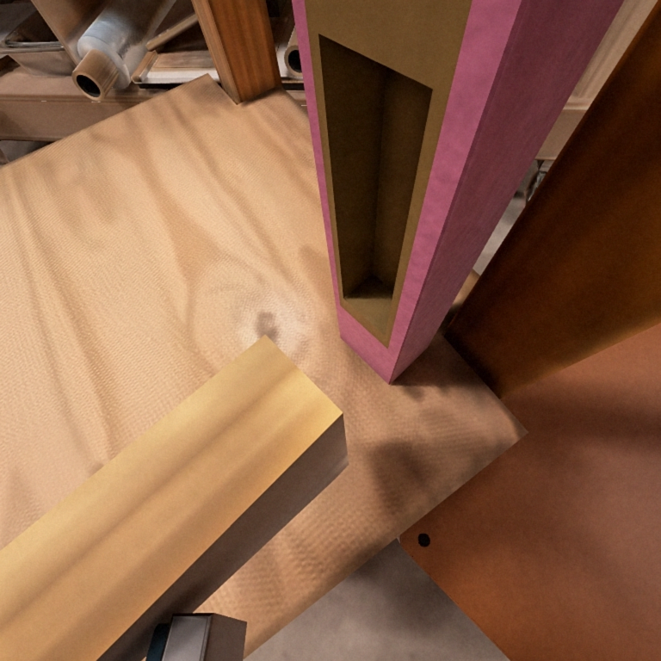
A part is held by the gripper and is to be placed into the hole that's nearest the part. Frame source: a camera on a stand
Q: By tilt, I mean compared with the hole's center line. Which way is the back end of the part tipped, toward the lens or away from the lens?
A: Toward the lens
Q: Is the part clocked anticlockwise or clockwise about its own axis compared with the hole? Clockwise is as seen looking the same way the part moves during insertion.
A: anticlockwise
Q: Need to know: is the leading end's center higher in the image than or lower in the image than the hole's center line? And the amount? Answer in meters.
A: lower, 0.0276 m
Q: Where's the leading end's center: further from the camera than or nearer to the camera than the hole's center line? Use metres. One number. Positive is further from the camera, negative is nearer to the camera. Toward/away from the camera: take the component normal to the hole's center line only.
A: 0.0104
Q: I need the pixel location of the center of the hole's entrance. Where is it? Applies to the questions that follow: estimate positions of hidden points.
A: (365, 246)
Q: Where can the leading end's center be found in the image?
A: (322, 423)
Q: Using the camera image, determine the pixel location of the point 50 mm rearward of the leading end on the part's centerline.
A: (157, 587)
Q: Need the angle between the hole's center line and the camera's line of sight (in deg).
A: 63.2 degrees
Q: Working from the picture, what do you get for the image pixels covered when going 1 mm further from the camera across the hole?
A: 1.9
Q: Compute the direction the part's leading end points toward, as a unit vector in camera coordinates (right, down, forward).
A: [0.72, -0.63, 0.29]
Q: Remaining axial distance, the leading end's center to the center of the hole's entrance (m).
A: 0.0383 m
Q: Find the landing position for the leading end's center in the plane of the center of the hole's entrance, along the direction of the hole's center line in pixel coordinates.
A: (419, 331)
